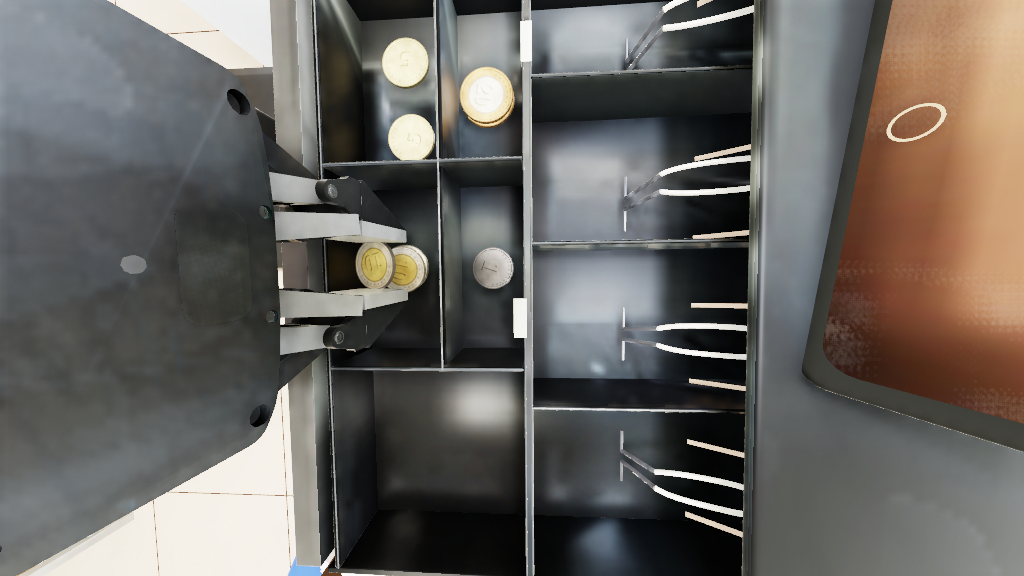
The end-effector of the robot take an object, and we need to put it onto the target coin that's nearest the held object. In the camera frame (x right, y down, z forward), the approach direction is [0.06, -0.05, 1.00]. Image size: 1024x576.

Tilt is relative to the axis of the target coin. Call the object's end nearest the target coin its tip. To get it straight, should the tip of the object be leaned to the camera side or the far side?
Lean it 19° to the far side.
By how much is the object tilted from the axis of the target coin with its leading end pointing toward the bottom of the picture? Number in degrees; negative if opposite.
-2
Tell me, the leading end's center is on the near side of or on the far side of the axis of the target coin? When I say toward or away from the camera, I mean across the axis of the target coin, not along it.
far side
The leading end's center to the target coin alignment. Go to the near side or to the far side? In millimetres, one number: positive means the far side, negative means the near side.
-9
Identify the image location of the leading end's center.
(376, 264)
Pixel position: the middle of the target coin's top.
(401, 269)
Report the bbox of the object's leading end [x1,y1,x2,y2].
[358, 239, 395, 289]
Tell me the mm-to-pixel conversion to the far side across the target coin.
1.7
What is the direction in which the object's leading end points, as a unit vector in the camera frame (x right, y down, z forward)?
[0.38, -0.07, 0.92]
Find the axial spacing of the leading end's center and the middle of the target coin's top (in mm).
12
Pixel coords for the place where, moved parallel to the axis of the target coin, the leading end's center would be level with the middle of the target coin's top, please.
(387, 265)
